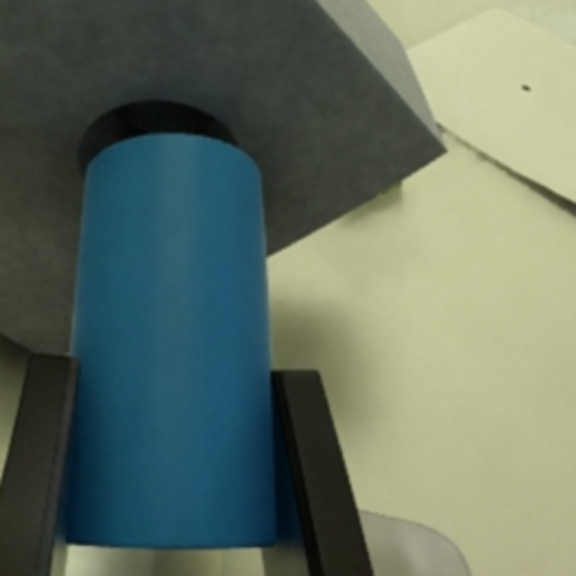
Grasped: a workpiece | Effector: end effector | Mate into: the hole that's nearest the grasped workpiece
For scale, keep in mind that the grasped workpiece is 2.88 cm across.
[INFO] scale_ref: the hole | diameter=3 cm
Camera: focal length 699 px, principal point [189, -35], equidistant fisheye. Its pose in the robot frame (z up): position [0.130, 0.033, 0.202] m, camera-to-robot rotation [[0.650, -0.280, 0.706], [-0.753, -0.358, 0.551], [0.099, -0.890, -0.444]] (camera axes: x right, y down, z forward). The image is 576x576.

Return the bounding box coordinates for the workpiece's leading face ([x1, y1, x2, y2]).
[86, 131, 260, 218]
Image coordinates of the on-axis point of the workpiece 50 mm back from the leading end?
[170, 486]
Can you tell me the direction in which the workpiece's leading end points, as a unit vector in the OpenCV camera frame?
[0.00, -0.67, 0.74]
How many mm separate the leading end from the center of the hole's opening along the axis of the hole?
9.6 mm
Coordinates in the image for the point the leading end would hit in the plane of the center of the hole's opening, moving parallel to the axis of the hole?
[175, 142]
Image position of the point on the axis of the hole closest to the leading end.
[156, 203]
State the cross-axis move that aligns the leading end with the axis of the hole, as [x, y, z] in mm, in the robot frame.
[-1.5, 1.8, -6.0]
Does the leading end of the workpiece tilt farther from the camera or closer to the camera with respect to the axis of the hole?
closer
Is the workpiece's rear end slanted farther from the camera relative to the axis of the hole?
yes
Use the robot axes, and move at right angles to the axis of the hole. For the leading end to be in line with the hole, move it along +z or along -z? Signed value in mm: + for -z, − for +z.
6.0
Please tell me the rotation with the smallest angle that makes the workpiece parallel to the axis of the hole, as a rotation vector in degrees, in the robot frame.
[-10, 12, -3]
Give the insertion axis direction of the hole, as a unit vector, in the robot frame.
[0.77, 0.64, 0.00]
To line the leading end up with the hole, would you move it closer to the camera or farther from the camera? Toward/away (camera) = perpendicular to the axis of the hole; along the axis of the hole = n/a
farther
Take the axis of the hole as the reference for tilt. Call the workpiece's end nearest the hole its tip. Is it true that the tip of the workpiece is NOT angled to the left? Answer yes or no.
no
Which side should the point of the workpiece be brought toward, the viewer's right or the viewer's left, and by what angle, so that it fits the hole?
The viewer's right, 2°
